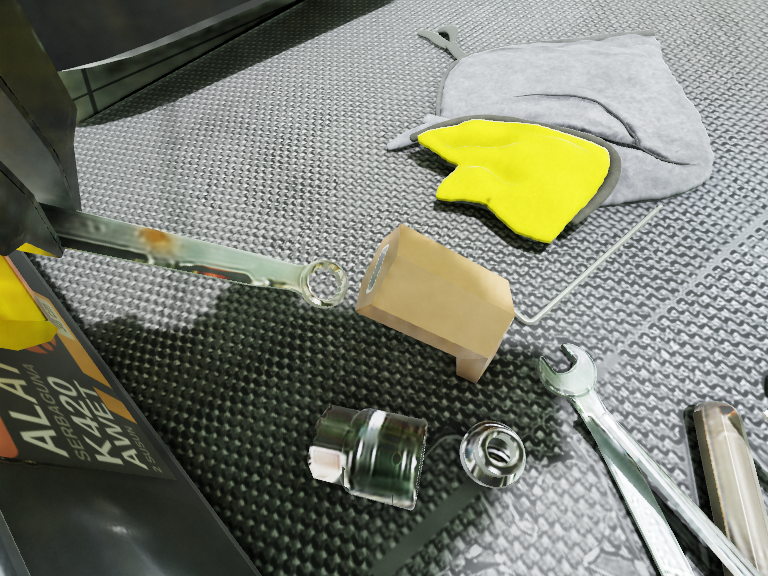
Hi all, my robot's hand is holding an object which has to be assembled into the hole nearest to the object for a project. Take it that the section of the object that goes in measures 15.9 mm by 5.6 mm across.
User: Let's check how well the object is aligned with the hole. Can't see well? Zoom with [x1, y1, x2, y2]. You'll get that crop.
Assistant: [150, 150, 440, 440]
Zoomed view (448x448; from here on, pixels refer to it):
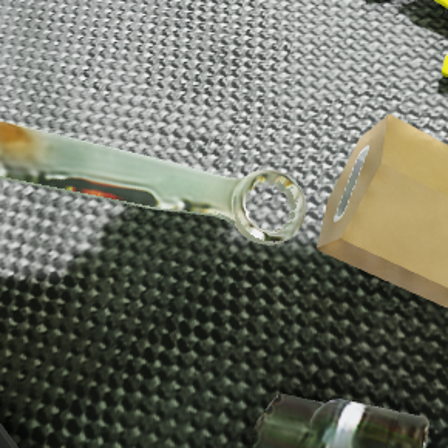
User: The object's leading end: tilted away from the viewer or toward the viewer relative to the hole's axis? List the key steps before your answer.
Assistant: If it were straight, the object would be seen about 80° from end-on
It's seen about 71° from end-on
Its tail end leans 80 - 71 = 9° toward the viewer, so its leading end points away from the viewer
=> Away
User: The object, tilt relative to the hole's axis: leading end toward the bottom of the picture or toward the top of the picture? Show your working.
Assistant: Leading end at [303, 215]
50 mm back along its center line: [48, 153]
If it were straight, that would be at [72, 109]
The difference has a component of 46.0 px toward the bottom of the picture
At about 5.33 px/mm, that's 46.0 / 5.33 = 8.6 mm
Its tail end leans asin(8.6 / 50) = 10° that way, so its leading end points toward the top of the picture
=> Up
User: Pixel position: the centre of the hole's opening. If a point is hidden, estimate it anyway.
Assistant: [351, 183]
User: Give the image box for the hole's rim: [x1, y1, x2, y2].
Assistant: [335, 149, 367, 217]
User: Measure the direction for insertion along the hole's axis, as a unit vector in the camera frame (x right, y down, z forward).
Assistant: [0.87, 0.42, 0.26]
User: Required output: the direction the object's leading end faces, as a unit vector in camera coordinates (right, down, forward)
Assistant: [0.88, 0.23, 0.42]
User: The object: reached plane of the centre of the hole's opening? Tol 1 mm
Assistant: No
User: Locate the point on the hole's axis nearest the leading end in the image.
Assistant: [326, 170]
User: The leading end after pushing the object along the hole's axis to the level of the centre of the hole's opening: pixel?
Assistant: [328, 227]
